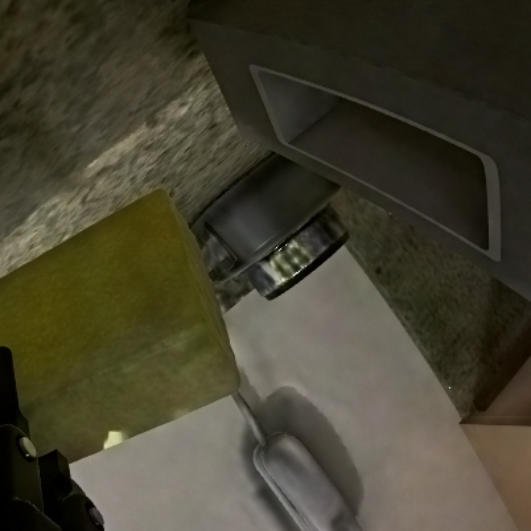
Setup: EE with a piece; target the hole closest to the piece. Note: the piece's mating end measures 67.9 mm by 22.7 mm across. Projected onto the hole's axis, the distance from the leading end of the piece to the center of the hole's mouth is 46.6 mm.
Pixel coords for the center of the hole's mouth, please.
(366, 146)
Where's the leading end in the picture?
(201, 271)
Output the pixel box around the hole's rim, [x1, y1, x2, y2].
[255, 67, 488, 253]
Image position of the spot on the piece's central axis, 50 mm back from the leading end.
(40, 353)
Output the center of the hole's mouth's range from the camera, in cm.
15.4 cm
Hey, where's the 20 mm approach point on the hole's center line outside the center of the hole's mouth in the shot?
(309, 192)
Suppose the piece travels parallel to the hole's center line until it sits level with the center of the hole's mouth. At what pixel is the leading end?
(328, 168)
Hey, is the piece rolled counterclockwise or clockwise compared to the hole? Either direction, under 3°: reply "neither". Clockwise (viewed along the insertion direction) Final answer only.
counterclockwise
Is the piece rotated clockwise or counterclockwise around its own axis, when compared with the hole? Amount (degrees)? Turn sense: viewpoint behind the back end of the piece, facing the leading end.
counterclockwise, 9°
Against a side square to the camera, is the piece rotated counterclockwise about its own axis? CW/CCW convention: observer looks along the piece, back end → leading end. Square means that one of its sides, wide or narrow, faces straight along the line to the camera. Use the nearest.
no
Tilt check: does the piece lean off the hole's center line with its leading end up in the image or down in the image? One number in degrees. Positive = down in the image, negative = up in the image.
12
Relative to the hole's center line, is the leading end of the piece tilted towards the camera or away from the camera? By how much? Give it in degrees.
towards, 19°
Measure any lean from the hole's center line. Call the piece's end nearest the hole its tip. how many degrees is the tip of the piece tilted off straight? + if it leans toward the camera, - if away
+19°
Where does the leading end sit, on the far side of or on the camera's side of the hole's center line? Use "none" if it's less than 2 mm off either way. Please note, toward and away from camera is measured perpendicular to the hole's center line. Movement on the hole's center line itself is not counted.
far side
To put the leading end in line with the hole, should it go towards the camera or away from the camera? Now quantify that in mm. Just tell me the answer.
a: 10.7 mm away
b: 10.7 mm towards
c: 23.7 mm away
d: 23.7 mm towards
d
